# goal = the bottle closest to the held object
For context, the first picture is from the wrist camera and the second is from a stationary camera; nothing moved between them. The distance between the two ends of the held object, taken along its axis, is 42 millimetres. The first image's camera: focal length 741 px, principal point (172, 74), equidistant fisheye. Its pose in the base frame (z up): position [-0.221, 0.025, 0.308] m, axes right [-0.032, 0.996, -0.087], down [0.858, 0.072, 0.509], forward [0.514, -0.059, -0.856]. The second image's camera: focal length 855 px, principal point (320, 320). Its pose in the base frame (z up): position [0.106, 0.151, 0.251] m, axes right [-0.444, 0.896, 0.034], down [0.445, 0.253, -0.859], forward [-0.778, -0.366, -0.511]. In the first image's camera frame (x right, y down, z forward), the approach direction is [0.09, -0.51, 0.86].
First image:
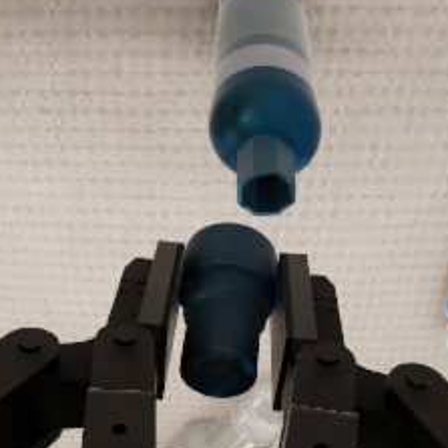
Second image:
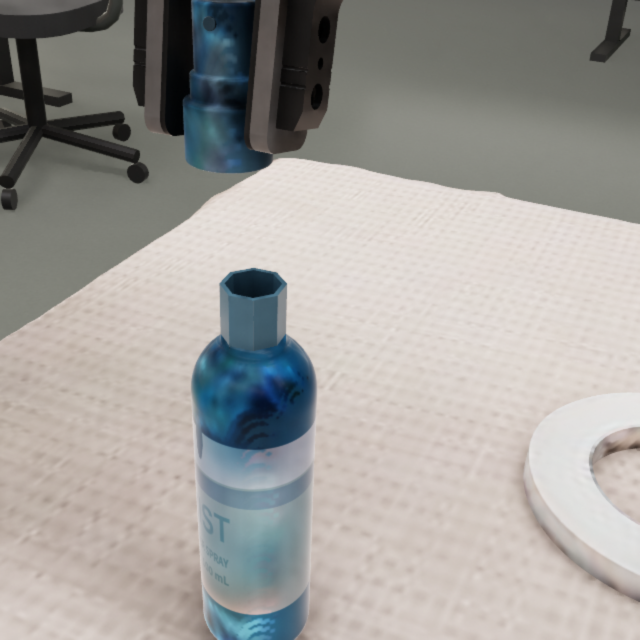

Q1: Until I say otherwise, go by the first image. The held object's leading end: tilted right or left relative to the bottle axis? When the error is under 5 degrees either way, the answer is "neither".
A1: neither
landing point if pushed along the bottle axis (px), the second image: (231, 267)

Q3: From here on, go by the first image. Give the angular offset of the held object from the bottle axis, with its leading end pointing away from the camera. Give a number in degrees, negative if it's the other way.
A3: 3

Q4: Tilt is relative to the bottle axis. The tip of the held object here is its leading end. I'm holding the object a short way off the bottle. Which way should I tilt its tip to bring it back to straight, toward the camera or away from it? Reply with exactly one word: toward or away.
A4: toward
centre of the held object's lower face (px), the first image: (231, 256)
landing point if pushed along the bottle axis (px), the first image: (234, 179)
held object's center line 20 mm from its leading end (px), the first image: (227, 310)
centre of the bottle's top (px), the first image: (266, 194)
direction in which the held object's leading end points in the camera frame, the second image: [-0.04, 0.89, 0.46]
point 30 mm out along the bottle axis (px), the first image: (267, 264)
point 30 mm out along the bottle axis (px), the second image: (252, 183)
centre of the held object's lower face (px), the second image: (229, 161)
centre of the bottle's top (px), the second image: (253, 283)
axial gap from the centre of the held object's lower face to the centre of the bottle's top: 32.6 mm

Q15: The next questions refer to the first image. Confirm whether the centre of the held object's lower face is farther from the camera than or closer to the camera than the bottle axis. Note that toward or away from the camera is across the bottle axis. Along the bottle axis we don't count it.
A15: closer
